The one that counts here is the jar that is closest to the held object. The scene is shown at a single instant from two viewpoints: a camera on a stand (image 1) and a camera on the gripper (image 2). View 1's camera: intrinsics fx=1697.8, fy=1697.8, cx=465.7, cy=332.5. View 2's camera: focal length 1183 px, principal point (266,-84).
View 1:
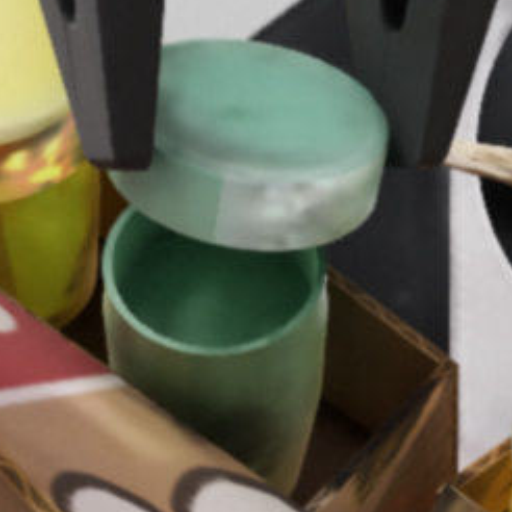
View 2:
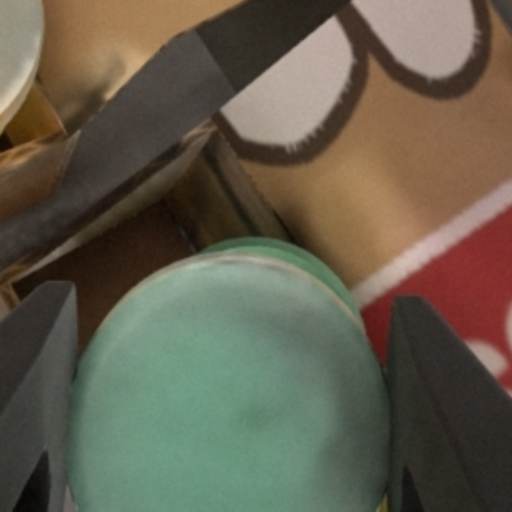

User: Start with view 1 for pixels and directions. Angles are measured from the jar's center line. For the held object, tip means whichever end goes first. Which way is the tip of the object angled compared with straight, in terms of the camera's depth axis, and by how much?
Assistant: Toward the camera, 19°
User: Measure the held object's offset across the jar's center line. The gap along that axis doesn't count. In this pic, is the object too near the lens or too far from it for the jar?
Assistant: Too far
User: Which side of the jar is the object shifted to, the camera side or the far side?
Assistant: The far side, 6.9 mm.
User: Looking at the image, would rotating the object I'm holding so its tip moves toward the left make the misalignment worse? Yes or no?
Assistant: Yes
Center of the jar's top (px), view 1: (215,261)
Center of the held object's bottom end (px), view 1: (242,172)
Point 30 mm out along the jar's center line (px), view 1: (211,86)
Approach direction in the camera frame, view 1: [-0.11, 0.54, 0.83]
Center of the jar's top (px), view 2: (258,356)
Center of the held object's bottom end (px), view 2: (230,411)
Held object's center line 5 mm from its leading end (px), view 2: (229,423)
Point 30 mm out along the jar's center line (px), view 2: (342,319)
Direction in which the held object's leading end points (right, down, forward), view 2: [-0.02, 0.17, 0.99]
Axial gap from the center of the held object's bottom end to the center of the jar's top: 7.5 mm
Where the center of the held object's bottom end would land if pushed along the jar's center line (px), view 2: (214,415)
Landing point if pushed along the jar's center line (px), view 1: (242,212)
